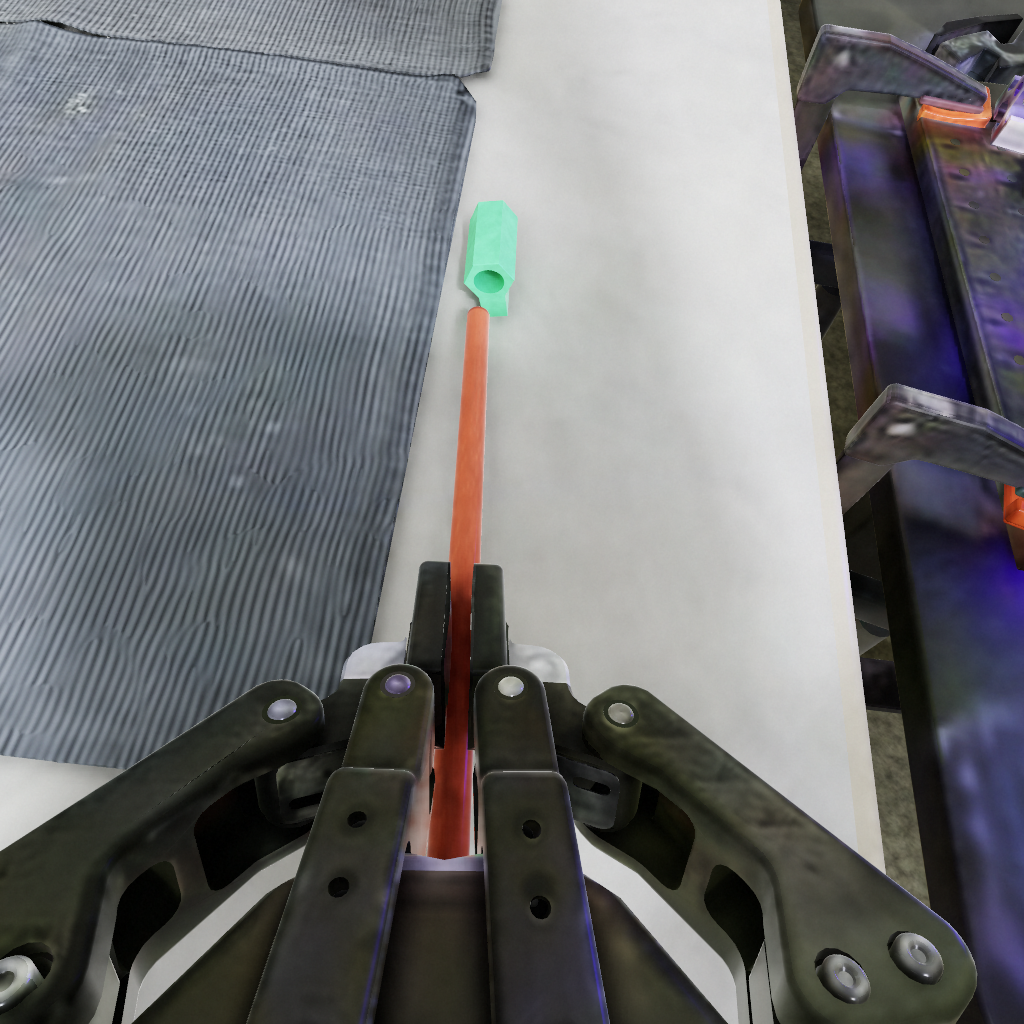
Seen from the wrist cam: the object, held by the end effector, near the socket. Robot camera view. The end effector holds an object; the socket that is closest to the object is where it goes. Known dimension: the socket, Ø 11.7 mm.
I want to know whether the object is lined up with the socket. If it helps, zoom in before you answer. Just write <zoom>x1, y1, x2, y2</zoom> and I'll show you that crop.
<zoom>380, 210, 590, 420</zoom>
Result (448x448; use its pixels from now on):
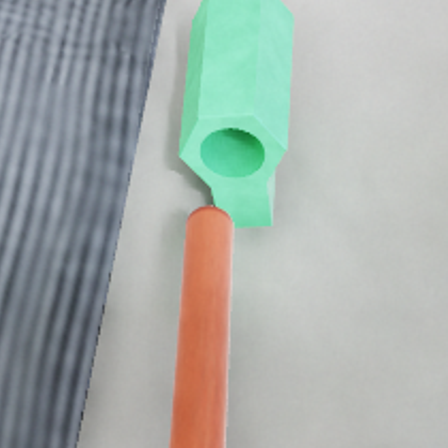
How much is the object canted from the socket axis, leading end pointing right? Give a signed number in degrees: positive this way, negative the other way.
-1
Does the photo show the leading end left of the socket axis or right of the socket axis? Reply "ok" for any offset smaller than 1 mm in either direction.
Left
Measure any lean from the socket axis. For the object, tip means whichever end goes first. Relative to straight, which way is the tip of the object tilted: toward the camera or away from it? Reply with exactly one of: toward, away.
away
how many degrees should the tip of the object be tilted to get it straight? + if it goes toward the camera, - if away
+14°
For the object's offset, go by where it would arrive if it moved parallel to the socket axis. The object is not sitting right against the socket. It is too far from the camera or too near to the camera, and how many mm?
Too near to the camera, by 5.4 mm.
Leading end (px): (209, 225)
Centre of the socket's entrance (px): (232, 153)
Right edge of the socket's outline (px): (265, 156)
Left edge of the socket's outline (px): (199, 150)
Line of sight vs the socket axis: 44°
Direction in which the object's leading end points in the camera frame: [0.00, -0.76, 0.66]
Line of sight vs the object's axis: 33°
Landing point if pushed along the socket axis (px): (217, 128)
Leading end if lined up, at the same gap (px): (225, 248)
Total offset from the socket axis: 6.1 mm
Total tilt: 14°
